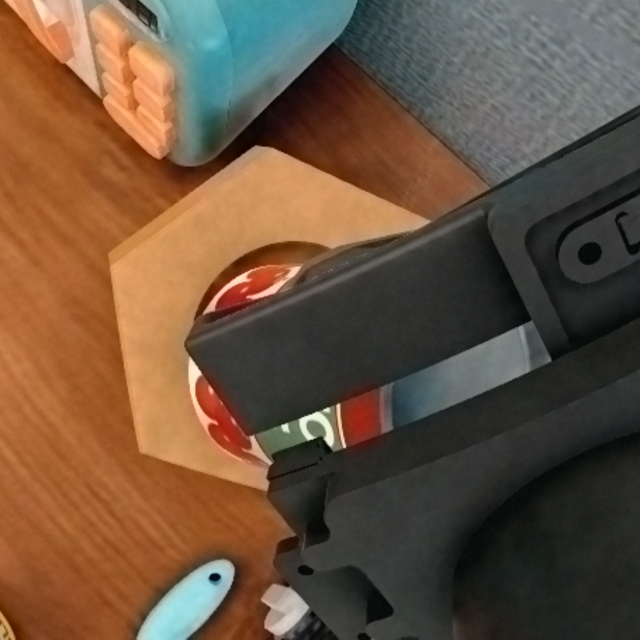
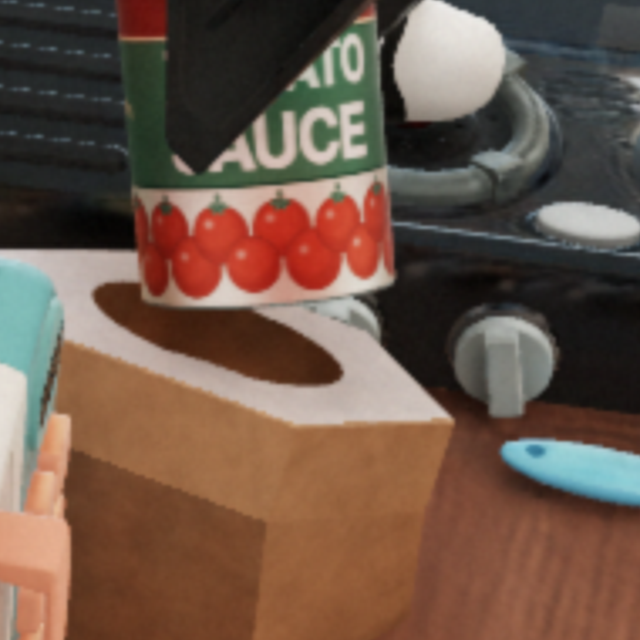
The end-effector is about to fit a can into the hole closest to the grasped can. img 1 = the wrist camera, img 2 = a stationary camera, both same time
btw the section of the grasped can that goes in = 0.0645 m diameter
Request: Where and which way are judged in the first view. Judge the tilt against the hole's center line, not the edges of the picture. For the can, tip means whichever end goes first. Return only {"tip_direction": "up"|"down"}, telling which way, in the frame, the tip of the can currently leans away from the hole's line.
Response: {"tip_direction": "down"}

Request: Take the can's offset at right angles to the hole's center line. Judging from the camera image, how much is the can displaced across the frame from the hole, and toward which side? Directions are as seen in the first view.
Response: 8 mm toward the left

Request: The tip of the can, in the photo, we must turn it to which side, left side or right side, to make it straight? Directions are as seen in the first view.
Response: right

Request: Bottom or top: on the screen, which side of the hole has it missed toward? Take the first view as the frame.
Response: bottom

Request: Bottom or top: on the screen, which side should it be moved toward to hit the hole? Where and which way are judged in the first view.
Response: top

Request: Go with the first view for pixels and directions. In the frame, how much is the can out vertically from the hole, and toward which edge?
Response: 4 mm, toward the bottom edge
